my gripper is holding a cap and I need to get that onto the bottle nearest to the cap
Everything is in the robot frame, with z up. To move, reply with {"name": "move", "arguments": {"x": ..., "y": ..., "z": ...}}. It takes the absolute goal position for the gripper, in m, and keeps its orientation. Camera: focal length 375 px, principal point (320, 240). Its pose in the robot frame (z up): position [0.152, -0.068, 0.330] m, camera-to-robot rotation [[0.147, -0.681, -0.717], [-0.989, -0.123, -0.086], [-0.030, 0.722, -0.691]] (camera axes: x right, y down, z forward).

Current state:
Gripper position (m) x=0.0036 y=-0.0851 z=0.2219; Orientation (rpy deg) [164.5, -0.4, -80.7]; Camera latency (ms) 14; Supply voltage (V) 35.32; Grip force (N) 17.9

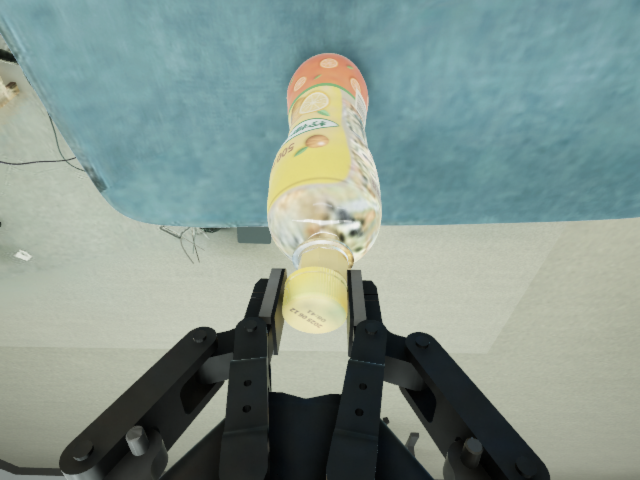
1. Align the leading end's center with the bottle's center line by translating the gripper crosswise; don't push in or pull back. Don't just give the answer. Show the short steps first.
Now at x=0.0036 y=-0.0851 z=0.2219
Move by x=0.0007 y=-0.0029 z=0.0000
x: 0.0036 + 0.0007 = 0.0043
y: -0.0851 - 0.0029 = -0.0880
z: 0.2219 + 0.0000 = 0.2219
Answer: {"name": "move", "arguments": {"x": 0.0043, "y": -0.0880, "z": 0.2219}}
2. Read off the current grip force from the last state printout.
17.9 N
